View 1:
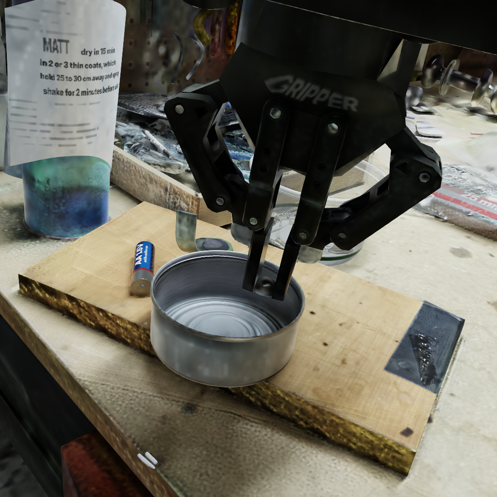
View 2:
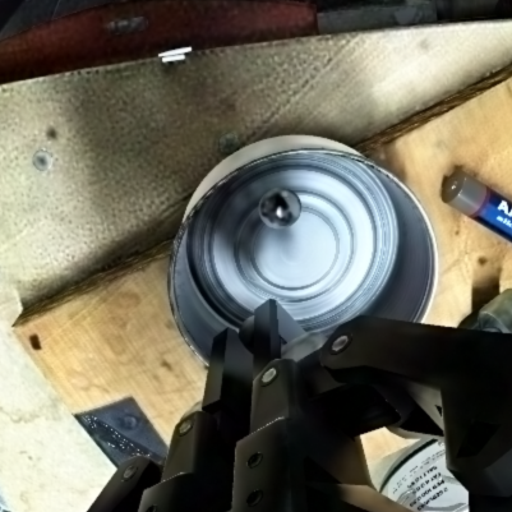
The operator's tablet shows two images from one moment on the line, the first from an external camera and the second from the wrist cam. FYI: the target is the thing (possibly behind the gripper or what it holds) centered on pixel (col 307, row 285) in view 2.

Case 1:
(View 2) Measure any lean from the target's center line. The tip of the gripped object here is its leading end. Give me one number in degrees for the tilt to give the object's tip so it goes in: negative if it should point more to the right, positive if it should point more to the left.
+5°
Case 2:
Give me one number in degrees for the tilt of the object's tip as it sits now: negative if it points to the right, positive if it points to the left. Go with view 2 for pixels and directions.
-5°
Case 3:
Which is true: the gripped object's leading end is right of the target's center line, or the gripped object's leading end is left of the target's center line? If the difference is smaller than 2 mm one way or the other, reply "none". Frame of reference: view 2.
Left
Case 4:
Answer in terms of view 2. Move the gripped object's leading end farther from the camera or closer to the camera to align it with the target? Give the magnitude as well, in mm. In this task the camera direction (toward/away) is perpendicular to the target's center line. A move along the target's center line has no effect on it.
Closer, 9.5 mm
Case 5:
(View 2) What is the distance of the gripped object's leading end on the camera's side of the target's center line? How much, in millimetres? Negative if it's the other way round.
-9.5
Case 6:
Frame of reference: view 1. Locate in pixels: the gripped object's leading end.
(264, 288)
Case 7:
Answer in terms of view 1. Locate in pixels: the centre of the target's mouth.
(228, 289)
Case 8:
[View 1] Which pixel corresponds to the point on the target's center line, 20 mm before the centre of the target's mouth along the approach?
(232, 259)
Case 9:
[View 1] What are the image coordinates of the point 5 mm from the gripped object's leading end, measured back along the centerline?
(266, 281)
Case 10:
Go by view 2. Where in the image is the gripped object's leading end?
(262, 333)
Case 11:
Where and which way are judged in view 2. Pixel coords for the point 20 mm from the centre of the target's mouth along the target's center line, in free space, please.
(319, 316)
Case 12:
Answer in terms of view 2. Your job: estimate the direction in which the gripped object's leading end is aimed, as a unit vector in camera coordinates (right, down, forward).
[0.00, -0.21, 0.98]
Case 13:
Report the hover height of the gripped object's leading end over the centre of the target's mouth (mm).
6.0 mm
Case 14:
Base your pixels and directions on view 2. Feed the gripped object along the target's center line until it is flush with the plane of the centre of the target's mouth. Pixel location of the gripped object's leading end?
(260, 324)
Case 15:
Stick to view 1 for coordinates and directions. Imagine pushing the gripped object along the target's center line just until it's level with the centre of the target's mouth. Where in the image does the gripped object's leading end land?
(262, 297)
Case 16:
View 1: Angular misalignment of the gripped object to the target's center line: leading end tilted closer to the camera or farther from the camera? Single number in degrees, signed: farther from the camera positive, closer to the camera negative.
+3
